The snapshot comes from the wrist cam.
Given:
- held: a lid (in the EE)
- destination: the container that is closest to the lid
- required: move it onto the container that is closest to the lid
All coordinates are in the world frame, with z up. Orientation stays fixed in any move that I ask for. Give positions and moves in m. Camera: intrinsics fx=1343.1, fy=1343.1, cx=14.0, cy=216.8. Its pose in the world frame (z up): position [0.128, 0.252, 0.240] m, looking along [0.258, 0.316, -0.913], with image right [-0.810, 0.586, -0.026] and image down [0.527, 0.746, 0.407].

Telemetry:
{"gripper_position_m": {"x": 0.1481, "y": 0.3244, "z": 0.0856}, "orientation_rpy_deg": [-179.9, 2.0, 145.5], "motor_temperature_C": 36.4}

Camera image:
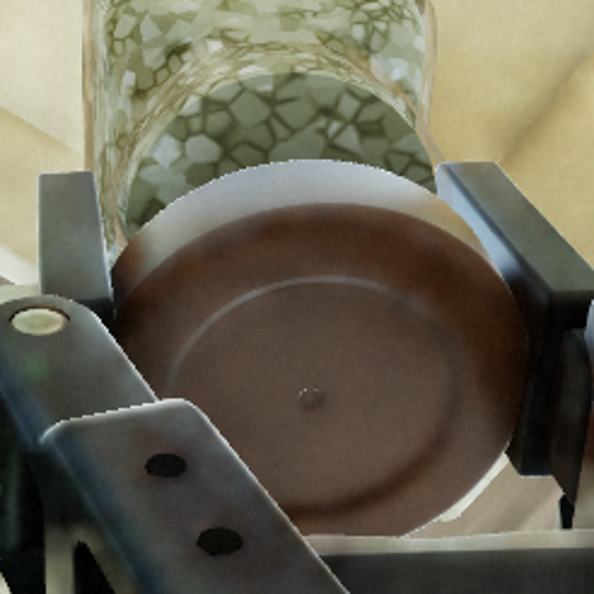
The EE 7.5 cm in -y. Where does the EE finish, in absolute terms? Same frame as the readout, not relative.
{"x": 0.1481, "y": 0.2494, "z": 0.0856}

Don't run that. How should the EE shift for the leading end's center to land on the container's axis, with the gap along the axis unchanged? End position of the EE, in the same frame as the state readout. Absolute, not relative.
{"x": 0.1422, "y": 0.3135, "z": 0.0856}
